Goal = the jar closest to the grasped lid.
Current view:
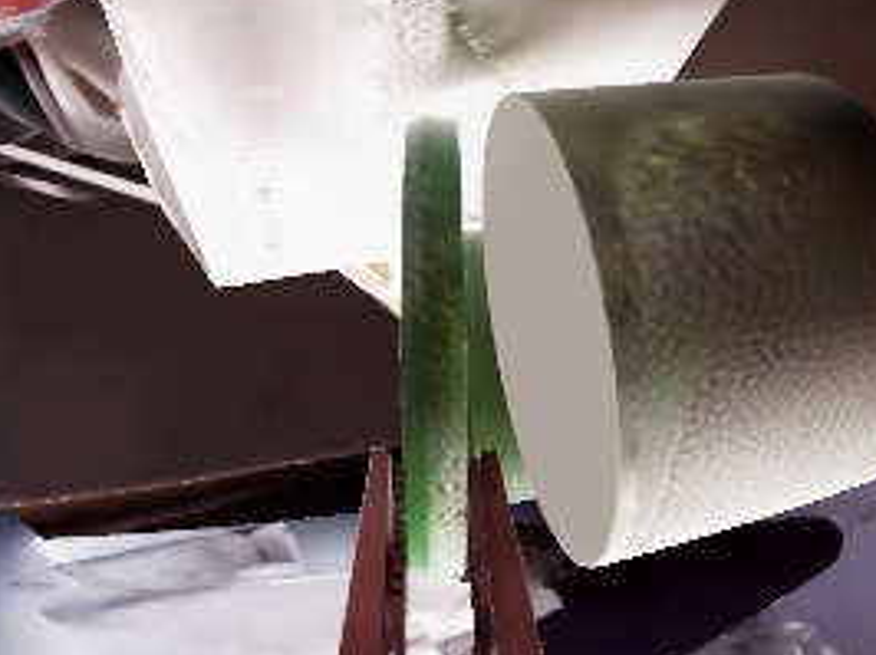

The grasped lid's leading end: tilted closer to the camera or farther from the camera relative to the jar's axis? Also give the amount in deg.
7° closer
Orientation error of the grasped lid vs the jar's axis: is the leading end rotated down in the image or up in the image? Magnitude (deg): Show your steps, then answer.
Leading end at (458, 347)
10 mm back along its center line: (420, 348)
If it were straight, that would be at (420, 353)
The difference has a component of 5.8 px up in the image
At about 3.82 px/mm, that's 5.8 / 3.82 = 1.5 mm
Its tail end leans asin(1.5 / 10) = 9° that way, so its leading end points down in the image
Answer: 9° down
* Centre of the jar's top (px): (536, 332)
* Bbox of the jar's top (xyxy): [480, 92, 620, 568]
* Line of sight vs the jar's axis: 77°
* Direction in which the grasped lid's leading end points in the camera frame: [1.00, -0.01, 0.07]
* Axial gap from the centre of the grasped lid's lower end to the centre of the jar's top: 14.4 mm
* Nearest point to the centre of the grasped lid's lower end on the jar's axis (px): (475, 342)
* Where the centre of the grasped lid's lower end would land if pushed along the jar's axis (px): (511, 338)
